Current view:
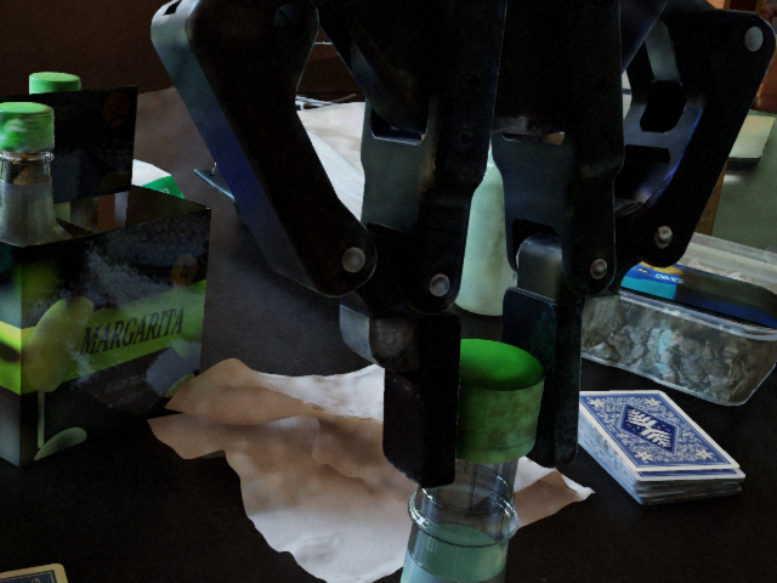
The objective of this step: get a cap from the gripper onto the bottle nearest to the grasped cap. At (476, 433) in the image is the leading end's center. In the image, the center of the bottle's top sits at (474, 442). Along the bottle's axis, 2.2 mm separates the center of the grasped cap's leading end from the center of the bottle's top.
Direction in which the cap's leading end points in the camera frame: [-0.10, 0.93, 0.36]
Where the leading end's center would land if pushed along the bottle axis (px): (475, 442)

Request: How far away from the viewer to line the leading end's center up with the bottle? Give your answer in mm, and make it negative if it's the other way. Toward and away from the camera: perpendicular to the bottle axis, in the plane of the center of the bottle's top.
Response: -0.1

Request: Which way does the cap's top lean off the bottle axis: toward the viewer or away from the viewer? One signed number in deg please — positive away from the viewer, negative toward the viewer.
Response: -1

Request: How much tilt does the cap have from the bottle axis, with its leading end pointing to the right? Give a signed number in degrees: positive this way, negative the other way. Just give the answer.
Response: 1
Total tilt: 1°
